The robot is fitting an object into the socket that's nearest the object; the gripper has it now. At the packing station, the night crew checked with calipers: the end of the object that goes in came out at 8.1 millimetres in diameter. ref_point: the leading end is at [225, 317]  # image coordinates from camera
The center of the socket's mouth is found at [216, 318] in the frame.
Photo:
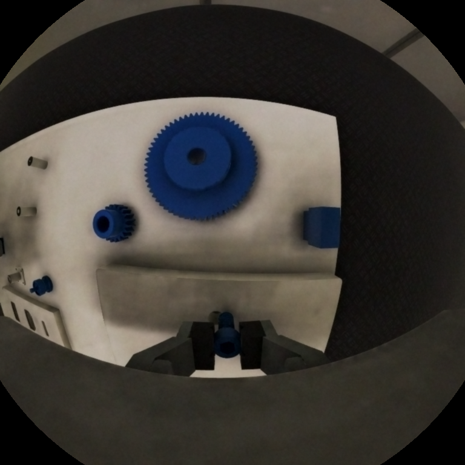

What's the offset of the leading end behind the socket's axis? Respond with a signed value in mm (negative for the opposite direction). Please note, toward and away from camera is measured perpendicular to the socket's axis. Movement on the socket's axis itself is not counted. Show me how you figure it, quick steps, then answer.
Leading end at [225, 317], socket at [216, 318]
Gap along the axis ≈ 0.7 mm
Pushed straight in, it lands at [225, 317]
Its miss has a component of 1.0 px toward the viewer
Scale that way ≈ 1.5 px/mm
Offset = 1.0 / 1.5 = 0.7 mm
Answer: -0.7

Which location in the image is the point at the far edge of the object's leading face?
[225, 324]

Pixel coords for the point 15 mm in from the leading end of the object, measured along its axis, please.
[226, 332]

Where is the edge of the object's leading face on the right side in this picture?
[233, 317]

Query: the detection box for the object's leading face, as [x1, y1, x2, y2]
[218, 311, 233, 324]

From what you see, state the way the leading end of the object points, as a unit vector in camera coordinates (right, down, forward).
[-0.05, -0.06, 1.00]

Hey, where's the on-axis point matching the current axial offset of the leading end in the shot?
[216, 318]
